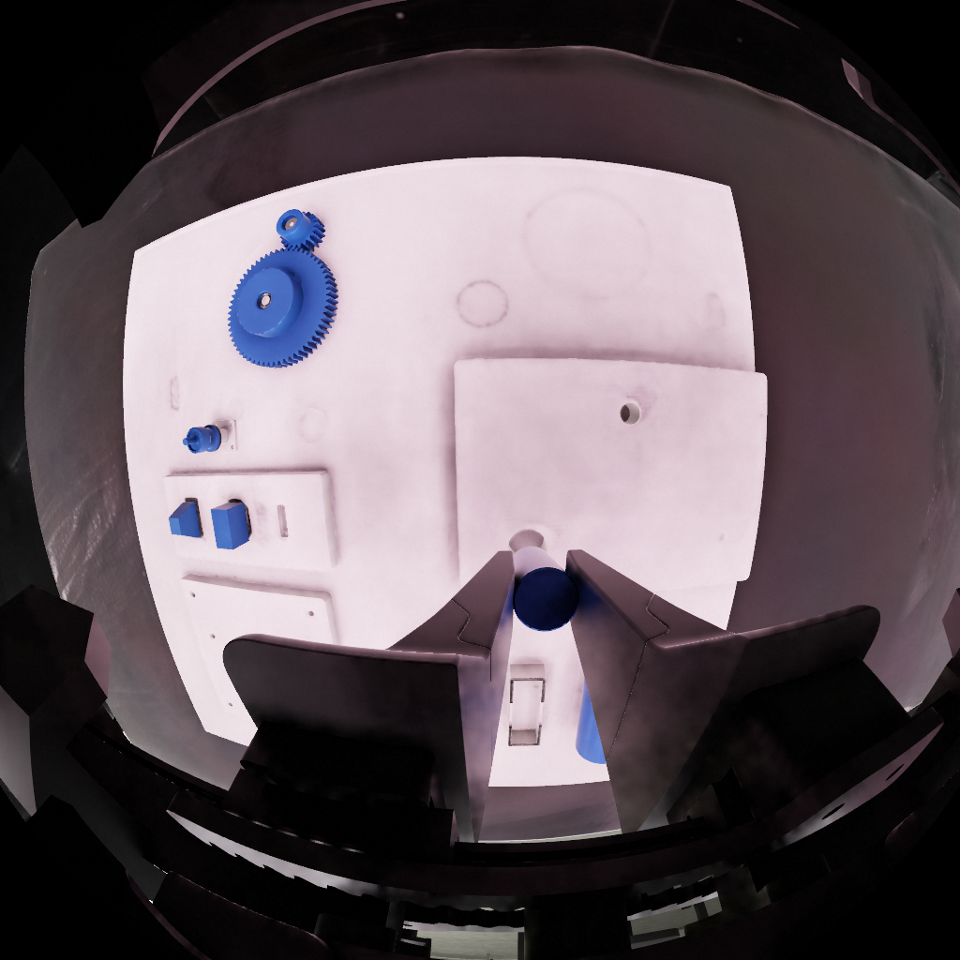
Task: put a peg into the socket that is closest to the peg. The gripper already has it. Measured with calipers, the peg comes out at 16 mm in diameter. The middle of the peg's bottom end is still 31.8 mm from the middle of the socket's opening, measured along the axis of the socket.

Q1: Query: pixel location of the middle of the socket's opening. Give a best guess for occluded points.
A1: [527, 547]
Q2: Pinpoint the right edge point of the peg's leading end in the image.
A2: [552, 563]
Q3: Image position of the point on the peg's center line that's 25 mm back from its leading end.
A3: [537, 580]
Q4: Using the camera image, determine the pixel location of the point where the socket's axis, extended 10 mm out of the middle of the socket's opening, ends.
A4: [528, 556]
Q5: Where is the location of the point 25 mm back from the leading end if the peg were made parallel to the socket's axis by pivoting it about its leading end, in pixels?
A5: [536, 599]
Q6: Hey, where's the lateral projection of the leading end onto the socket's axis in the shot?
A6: [532, 577]
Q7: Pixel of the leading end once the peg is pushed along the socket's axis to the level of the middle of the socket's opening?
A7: [525, 540]
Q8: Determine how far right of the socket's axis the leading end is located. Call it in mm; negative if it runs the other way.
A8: -0.1
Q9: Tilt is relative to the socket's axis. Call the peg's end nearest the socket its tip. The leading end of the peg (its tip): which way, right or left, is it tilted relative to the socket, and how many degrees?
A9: Left, 3°
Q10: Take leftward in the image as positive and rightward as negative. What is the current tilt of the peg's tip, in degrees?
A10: 3°
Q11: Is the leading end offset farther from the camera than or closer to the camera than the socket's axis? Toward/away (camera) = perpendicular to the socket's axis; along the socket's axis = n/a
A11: closer
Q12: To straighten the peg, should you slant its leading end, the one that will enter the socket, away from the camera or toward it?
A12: toward
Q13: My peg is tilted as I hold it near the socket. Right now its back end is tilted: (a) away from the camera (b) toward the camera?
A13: b
